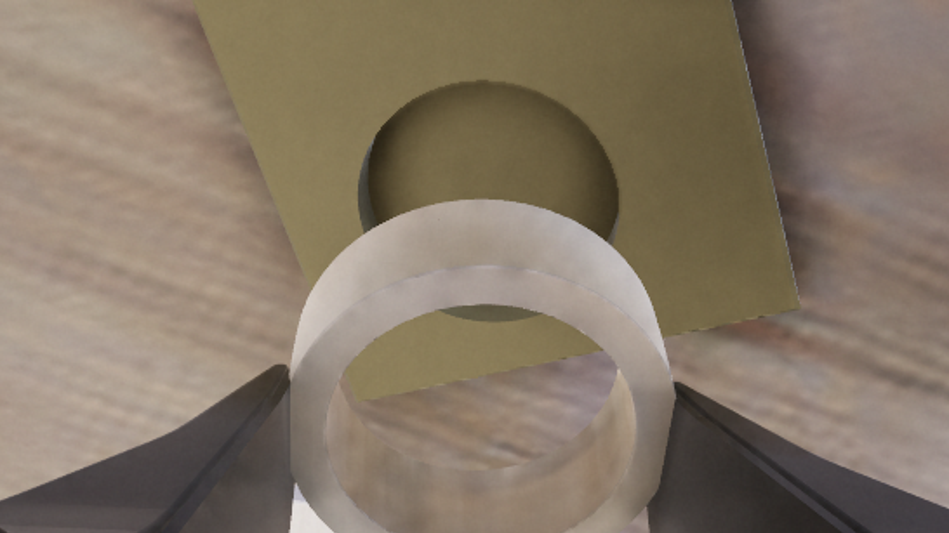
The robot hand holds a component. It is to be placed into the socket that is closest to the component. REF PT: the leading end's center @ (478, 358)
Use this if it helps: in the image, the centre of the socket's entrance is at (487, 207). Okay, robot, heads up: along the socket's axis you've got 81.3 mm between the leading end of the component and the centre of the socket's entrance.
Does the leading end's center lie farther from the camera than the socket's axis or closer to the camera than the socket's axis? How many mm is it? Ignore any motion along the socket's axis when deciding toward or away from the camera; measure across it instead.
17.8 mm closer
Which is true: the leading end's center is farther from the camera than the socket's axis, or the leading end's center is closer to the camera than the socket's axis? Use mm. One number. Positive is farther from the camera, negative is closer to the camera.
-17.8
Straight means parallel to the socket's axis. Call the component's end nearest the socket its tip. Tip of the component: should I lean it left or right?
Right.
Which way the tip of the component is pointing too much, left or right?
It points too much to the left.
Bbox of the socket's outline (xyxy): [357, 80, 619, 322]
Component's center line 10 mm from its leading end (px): (480, 409)
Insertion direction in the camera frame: [0.11, -0.47, 0.88]
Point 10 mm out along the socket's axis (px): (480, 230)
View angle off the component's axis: 34°
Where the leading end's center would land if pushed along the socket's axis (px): (536, 121)
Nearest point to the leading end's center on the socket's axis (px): (410, 470)
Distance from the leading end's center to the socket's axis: 18.3 mm
